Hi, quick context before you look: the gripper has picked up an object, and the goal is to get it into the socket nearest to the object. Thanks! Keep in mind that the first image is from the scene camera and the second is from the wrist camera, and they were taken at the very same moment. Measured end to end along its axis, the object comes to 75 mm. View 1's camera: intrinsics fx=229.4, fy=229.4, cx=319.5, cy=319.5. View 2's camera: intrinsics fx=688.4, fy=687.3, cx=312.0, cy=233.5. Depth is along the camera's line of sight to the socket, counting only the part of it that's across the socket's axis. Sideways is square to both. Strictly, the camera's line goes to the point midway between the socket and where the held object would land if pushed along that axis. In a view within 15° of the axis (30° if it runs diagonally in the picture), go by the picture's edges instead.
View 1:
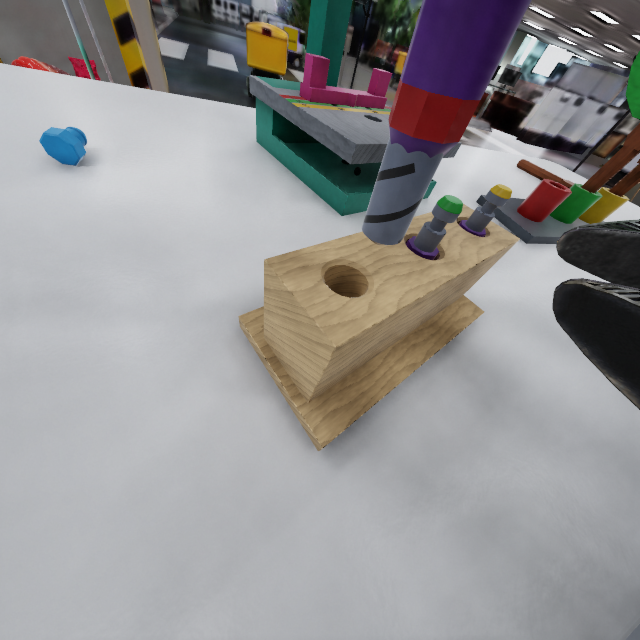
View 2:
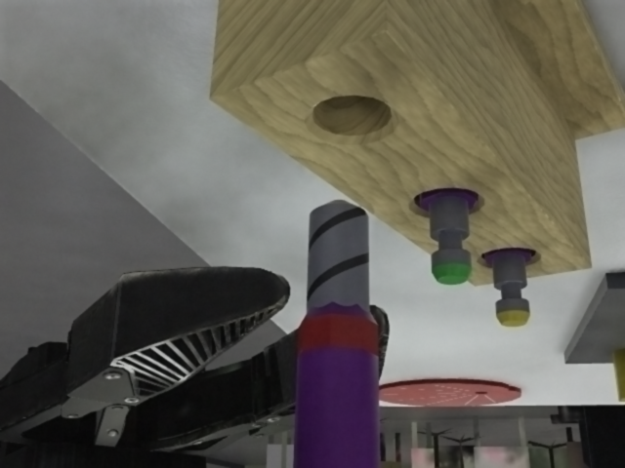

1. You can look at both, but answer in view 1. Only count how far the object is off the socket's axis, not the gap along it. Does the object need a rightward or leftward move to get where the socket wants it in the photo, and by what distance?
Leftward, 5 mm

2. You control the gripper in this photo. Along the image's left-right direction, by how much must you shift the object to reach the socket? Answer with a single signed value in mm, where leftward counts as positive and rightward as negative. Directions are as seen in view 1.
+5 mm

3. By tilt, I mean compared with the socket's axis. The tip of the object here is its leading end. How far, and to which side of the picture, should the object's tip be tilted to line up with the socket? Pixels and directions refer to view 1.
3° to the left

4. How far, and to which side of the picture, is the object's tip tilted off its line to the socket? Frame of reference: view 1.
3° to the right
